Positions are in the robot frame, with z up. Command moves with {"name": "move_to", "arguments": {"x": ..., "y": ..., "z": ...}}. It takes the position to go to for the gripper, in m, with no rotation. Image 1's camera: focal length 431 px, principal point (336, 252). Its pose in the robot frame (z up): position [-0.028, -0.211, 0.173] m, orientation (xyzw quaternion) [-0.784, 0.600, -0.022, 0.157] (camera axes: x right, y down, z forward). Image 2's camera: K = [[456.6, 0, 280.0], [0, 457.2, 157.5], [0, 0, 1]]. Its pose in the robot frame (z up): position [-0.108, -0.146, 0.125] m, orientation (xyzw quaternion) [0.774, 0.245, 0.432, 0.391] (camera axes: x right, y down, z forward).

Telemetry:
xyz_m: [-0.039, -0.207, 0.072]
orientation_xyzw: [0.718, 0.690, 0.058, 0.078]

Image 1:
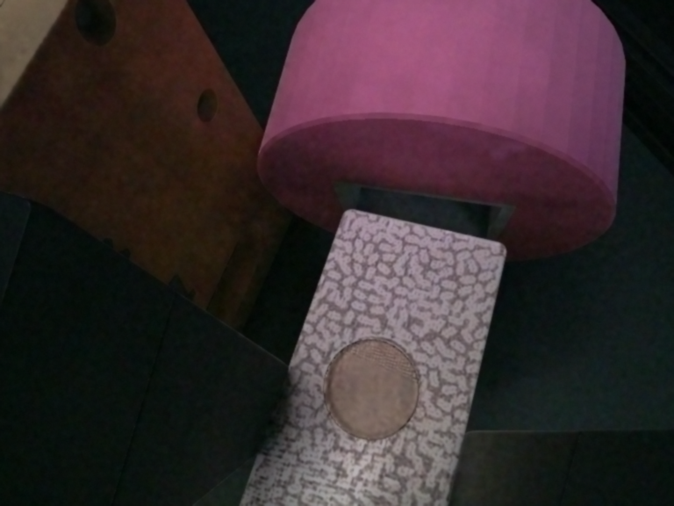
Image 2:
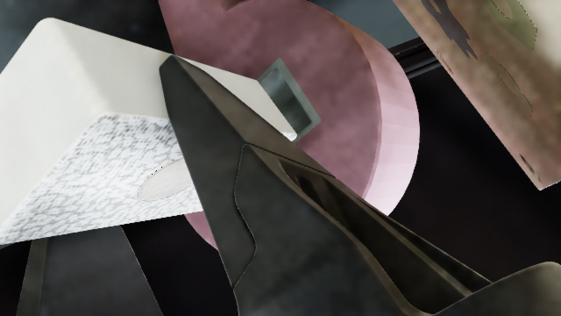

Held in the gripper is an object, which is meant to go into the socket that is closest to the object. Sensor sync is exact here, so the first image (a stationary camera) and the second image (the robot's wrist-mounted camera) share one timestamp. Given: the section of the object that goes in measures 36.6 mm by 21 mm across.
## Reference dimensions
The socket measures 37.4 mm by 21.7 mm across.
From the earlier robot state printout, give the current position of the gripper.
[-0.039, -0.207, 0.072]
